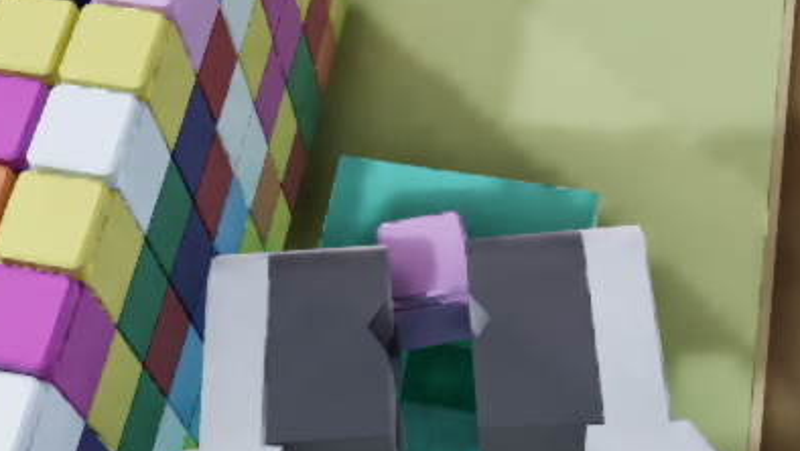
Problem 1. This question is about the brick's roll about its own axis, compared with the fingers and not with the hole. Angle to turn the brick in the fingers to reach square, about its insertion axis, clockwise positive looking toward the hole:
+7.2°

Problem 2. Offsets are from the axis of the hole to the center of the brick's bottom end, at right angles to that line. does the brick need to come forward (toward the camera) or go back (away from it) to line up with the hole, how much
forward, 3 mm

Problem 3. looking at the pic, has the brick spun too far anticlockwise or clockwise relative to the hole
anticlockwise
